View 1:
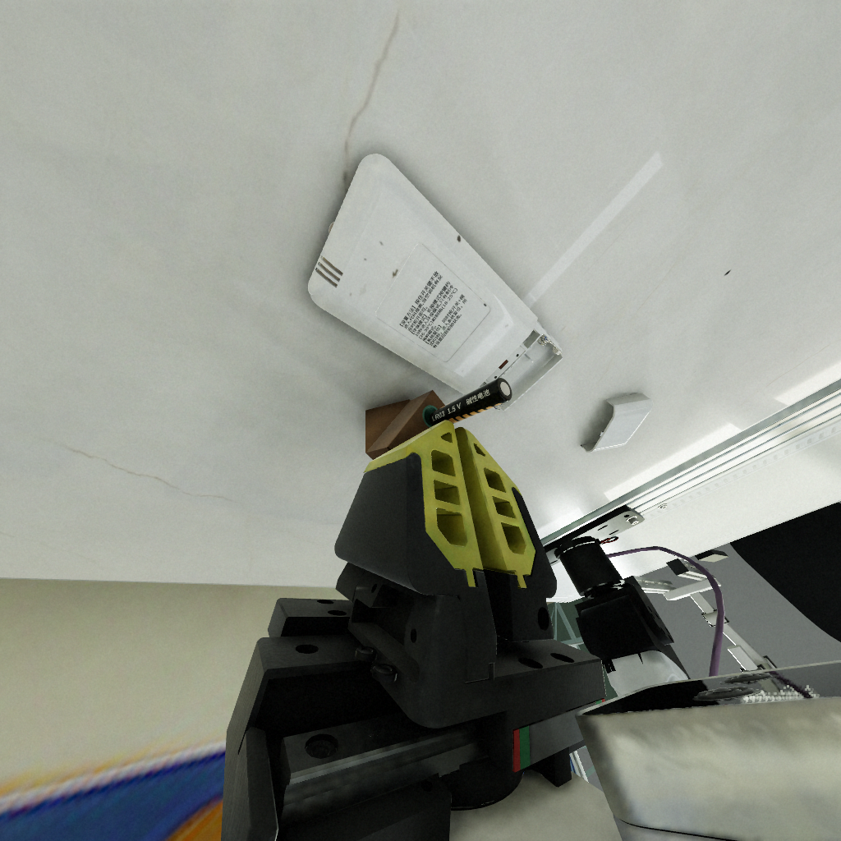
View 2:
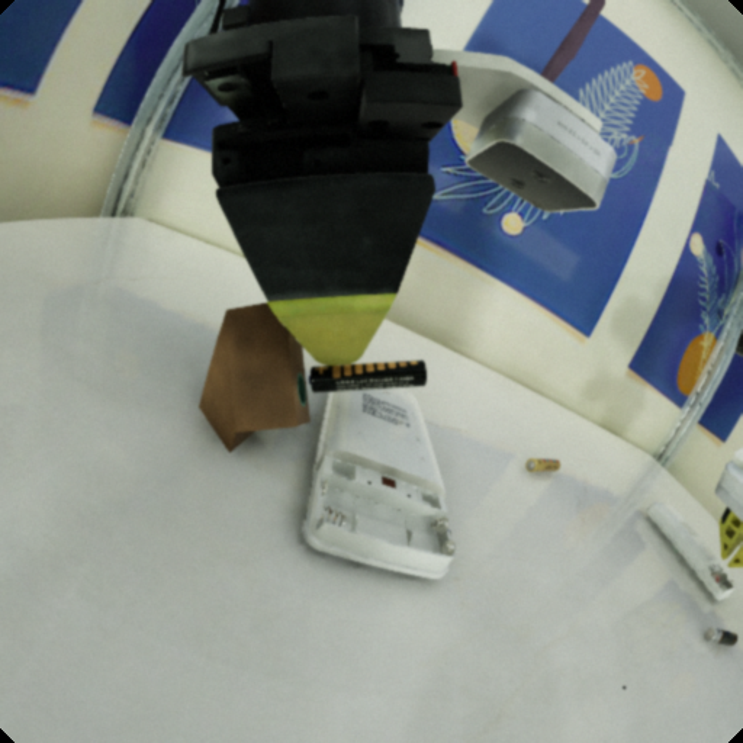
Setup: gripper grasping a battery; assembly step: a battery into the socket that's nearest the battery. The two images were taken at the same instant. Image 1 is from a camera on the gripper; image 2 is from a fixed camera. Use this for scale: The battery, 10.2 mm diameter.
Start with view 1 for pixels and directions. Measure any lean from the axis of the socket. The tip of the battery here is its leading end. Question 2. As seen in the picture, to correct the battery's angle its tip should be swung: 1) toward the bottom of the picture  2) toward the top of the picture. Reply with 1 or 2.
2
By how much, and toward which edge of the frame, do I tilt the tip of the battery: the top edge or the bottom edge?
5° toward the top edge
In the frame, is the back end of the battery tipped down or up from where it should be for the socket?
up
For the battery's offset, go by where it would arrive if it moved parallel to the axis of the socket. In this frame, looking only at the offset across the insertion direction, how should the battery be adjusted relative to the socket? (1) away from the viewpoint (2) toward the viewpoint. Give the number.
1
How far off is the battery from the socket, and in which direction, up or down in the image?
2.8 mm down
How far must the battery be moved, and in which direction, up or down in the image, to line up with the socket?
2.8 mm up
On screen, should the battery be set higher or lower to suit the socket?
higher
